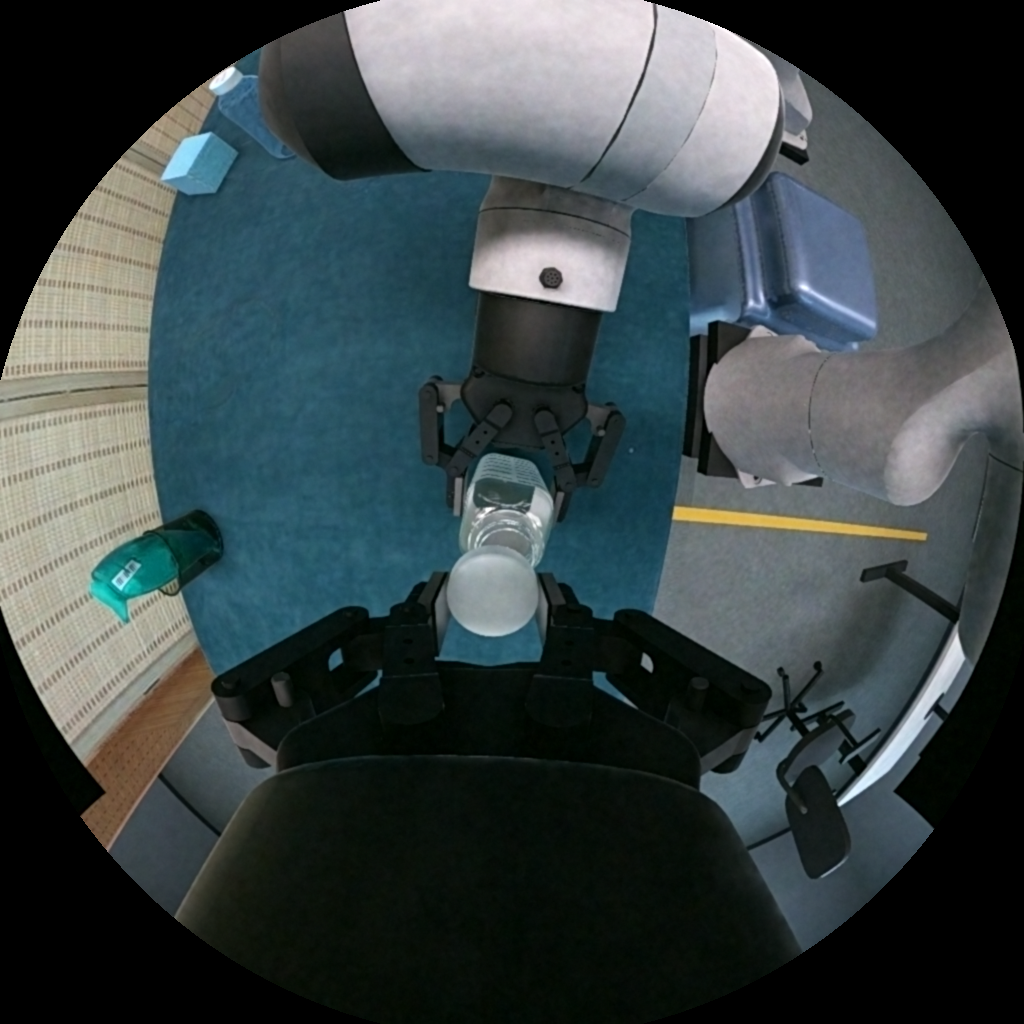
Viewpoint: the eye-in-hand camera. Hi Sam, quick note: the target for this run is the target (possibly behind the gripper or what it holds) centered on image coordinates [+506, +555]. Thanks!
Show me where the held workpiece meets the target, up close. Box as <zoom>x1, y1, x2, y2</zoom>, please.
<zoom>410, 460, 600, 650</zoom>
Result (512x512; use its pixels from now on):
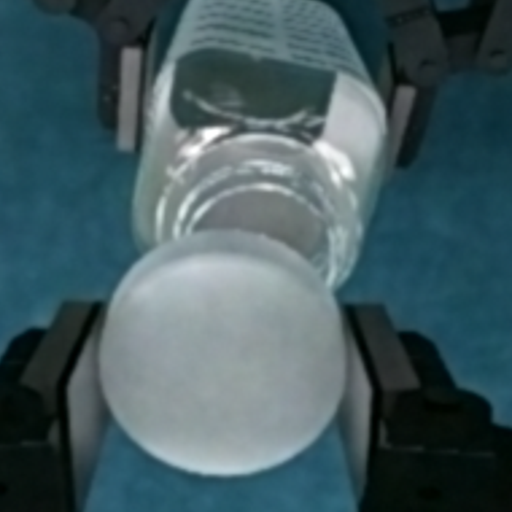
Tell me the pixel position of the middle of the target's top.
(259, 258)
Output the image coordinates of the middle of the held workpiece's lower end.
(223, 341)
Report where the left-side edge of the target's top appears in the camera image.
(178, 257)
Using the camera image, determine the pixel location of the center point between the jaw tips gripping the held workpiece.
(223, 371)
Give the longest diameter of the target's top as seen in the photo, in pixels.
159 px
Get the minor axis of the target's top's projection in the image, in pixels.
143 px
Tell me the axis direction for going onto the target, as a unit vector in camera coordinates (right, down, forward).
[-0.03, -0.30, 0.95]
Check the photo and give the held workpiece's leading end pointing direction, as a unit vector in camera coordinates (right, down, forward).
[-0.03, -0.22, 0.98]
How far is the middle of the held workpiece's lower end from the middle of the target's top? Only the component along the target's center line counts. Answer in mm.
40.4 mm
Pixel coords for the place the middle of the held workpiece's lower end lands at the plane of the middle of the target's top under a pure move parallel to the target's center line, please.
(227, 244)
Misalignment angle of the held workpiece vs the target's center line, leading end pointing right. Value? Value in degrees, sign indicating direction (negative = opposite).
0
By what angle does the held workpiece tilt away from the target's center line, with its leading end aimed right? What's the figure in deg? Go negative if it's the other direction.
0
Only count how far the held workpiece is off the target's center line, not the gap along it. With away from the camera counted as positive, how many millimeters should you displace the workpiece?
3.2 mm
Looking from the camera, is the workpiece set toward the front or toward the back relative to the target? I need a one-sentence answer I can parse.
It is set toward the front.
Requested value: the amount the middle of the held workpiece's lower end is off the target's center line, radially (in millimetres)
7.0 mm
